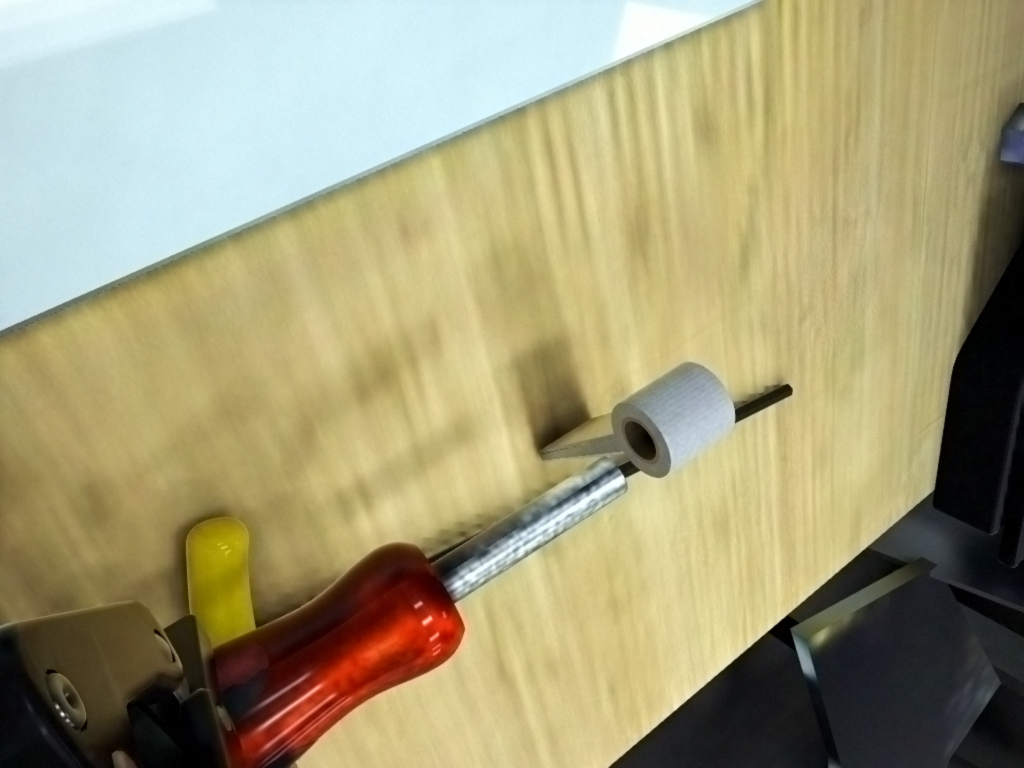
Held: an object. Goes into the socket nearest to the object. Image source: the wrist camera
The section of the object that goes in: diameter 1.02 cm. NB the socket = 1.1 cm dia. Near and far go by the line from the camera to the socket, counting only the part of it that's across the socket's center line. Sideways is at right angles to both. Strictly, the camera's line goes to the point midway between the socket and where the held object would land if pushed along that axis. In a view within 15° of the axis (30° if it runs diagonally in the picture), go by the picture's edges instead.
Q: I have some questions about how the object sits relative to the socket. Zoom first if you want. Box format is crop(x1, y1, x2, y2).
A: crop(480, 340, 750, 610)
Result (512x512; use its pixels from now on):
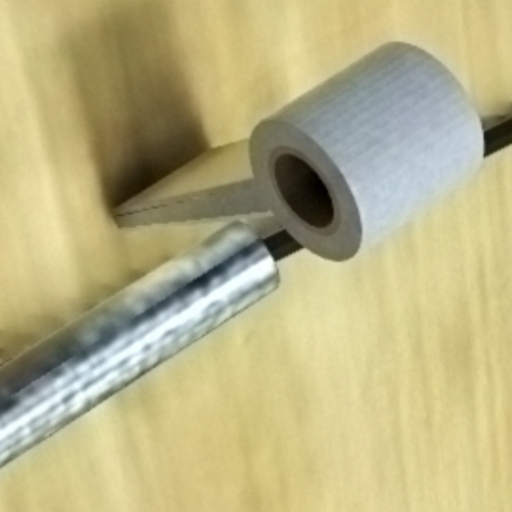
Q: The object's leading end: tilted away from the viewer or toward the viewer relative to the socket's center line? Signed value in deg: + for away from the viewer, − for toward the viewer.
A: -7
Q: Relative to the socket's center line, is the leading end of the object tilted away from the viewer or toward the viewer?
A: Toward
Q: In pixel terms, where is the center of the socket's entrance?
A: [303, 191]
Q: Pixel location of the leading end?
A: [255, 253]
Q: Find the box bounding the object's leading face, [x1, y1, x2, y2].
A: [231, 218, 280, 288]
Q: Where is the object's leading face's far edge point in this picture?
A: [244, 260]
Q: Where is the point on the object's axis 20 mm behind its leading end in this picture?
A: [127, 335]
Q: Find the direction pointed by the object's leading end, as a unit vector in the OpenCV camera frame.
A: [0.83, -0.47, 0.29]
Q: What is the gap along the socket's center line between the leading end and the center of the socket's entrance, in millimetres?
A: 10.9 mm
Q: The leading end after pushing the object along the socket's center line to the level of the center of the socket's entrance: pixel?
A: [318, 211]
